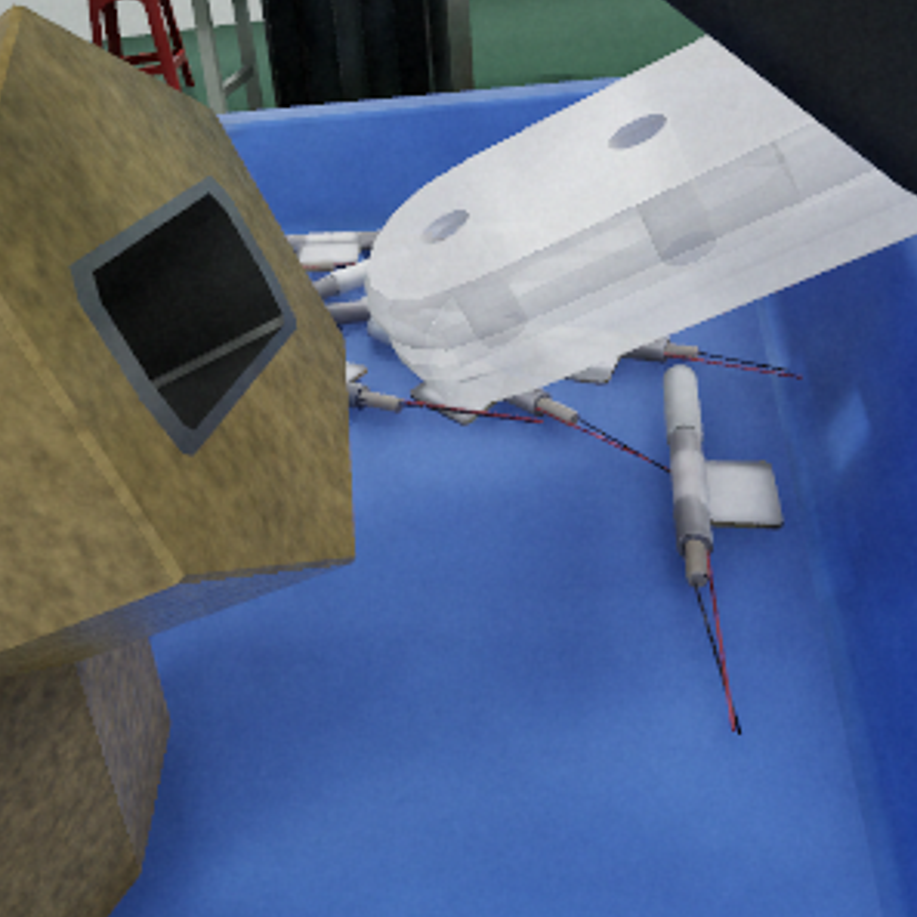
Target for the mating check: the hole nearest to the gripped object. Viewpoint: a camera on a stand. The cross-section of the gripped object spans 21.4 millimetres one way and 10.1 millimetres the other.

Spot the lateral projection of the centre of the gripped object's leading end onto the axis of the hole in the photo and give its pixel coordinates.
(295, 250)
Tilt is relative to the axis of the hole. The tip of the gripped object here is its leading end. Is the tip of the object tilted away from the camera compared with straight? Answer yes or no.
no
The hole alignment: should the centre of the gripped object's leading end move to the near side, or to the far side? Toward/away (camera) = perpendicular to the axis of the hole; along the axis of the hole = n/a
near side
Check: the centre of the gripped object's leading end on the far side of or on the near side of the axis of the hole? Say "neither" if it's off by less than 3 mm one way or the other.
far side
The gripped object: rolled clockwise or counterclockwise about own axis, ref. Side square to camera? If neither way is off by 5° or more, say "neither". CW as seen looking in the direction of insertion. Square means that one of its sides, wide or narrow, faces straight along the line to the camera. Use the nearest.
counterclockwise
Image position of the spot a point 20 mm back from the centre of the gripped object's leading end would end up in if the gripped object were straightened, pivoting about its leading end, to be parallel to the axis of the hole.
(634, 203)
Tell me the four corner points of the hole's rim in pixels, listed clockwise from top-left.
(84, 277), (213, 189), (289, 318), (186, 439)
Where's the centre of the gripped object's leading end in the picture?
(387, 320)
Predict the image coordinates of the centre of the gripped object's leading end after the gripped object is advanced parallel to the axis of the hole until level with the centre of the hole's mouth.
(300, 362)
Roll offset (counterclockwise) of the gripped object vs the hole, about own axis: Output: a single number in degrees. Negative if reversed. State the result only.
15.0
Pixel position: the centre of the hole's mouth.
(201, 300)
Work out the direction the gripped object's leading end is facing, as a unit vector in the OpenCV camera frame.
[-0.83, 0.36, 0.42]
